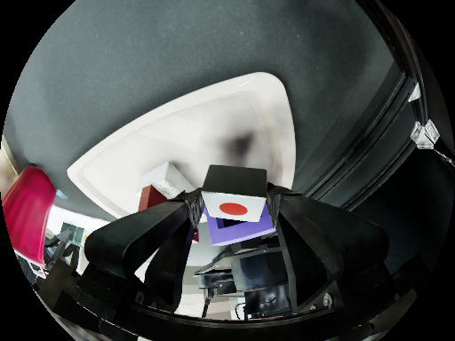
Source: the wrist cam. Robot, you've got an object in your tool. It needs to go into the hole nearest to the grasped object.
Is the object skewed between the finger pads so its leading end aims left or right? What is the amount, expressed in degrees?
0.4° right

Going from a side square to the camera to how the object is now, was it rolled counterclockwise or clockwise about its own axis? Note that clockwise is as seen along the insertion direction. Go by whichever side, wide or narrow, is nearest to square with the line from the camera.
clockwise

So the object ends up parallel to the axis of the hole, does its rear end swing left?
yes

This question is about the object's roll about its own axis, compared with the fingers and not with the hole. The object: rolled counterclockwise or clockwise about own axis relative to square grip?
clockwise

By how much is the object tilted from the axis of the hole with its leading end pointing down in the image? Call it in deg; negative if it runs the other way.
13.0

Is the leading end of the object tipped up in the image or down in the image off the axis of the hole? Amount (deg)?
13.0° down

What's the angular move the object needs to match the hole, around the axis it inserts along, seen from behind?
20.4 degrees counterclockwise
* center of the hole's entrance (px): (236, 211)
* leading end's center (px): (235, 208)
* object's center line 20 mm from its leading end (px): (235, 194)
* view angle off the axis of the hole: 17.4°
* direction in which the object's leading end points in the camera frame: [0.07, 0.65, 0.76]
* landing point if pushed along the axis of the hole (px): (239, 211)
